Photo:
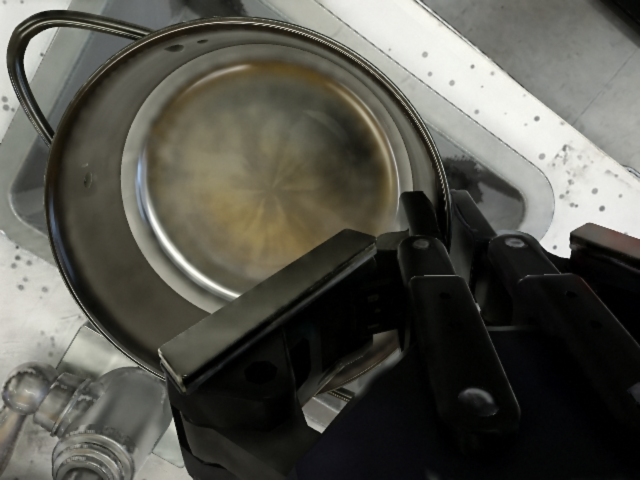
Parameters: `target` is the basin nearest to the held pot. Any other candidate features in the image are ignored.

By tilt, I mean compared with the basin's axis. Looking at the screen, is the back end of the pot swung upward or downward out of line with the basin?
downward

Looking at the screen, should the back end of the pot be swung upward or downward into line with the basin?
upward

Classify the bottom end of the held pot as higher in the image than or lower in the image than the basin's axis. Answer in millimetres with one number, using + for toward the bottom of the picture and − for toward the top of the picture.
-15

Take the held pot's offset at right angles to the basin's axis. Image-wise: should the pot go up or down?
Down

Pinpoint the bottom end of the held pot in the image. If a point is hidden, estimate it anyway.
(270, 189)

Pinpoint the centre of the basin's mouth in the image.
(267, 205)

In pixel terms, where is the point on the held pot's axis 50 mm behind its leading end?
(251, 225)

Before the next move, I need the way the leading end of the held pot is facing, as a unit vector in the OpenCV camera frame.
[0.03, -0.35, 0.94]

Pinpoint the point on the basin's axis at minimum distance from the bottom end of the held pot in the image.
(258, 223)

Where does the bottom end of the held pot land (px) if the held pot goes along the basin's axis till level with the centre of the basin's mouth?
(278, 176)

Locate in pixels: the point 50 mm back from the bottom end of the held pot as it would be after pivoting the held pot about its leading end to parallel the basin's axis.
(254, 217)
